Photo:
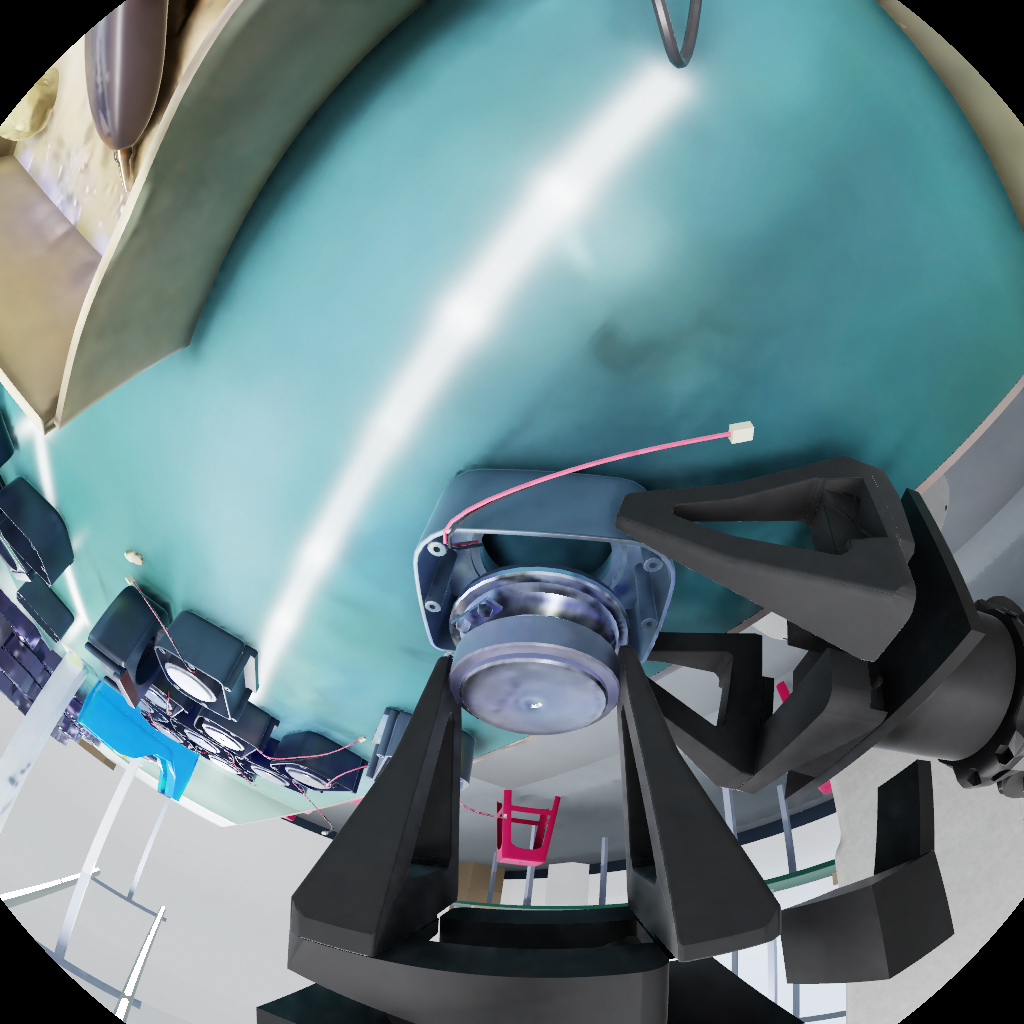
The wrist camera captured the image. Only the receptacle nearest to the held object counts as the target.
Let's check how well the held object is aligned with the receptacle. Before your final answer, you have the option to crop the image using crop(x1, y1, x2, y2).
crop(320, 290, 840, 810)
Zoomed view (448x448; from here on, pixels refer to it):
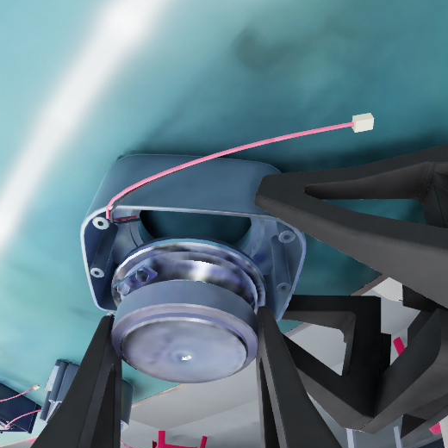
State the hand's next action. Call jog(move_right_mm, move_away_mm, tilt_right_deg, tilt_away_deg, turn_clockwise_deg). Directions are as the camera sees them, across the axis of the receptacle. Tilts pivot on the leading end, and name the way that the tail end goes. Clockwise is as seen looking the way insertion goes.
jog(-0.1, 0.1, 0, 2, 0)
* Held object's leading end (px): x=189, y=291
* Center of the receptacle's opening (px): x=190, y=273
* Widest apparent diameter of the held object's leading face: 150 px
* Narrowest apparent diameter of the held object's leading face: 98 px
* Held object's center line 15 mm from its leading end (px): x=186, y=327
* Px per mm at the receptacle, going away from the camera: 1.8
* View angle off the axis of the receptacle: 49 deg
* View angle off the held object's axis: 50 deg
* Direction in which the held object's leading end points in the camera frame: [0.11, -0.56, 0.82]
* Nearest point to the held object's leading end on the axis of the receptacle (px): x=188, y=291
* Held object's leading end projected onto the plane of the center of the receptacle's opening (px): x=190, y=273
